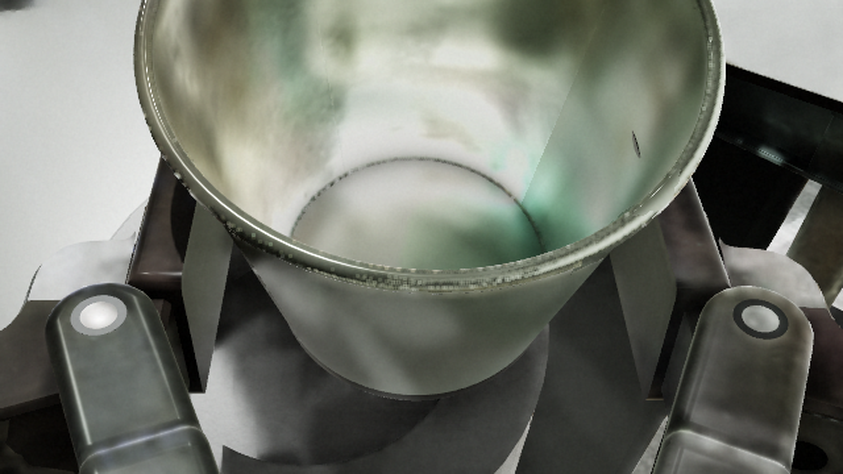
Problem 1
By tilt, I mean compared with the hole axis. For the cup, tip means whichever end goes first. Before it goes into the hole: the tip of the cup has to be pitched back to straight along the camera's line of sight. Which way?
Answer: Toward the lens

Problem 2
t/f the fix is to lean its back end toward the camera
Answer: false

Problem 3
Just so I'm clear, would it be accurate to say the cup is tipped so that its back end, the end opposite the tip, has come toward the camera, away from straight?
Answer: Yes

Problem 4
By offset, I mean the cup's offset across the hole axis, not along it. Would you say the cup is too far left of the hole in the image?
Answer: No

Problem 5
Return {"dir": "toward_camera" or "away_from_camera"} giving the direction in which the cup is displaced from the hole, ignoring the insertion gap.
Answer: {"dir": "away_from_camera"}
